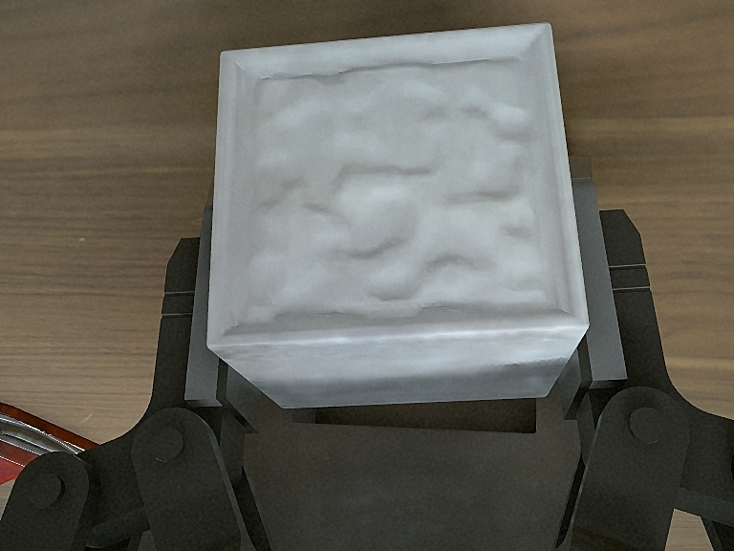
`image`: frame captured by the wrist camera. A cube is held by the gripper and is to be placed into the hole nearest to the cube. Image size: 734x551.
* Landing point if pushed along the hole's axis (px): (417, 316)
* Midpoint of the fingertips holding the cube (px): (398, 230)
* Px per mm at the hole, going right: 4.3
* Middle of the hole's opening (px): (417, 318)
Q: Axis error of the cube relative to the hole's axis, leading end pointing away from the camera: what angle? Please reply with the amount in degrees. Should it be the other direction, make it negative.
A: 6.9
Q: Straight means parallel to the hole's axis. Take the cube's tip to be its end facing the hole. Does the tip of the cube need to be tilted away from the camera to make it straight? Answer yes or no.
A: no
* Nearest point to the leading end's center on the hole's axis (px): (406, 287)
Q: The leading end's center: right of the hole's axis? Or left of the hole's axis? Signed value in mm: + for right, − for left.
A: 0.3
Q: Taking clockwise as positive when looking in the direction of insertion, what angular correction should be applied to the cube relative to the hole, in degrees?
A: 5.8°
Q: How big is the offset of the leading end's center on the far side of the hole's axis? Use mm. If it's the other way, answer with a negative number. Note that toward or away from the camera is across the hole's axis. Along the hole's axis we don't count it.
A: 0.4
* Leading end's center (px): (407, 285)
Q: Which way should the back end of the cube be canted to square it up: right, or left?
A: It should be canted left.
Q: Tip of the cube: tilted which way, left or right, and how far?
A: 2.5° to the left
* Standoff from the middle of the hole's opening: 18.3 mm
